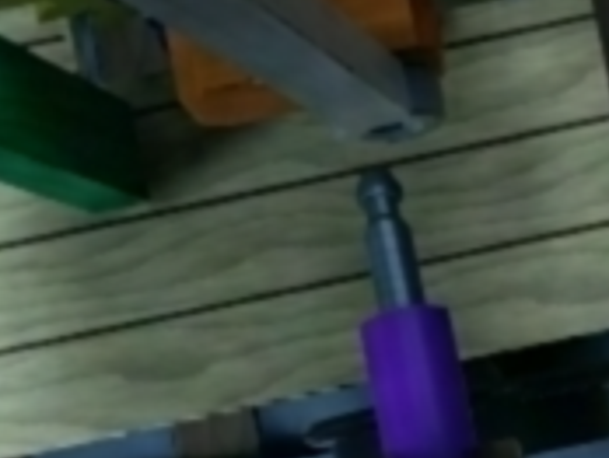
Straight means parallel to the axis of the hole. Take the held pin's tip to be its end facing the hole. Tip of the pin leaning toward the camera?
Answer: No
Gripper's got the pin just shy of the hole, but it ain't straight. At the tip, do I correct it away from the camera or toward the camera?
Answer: Toward
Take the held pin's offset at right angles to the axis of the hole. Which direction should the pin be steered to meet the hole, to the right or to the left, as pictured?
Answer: It should be steered to the right.
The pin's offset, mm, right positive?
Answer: -3.2 mm
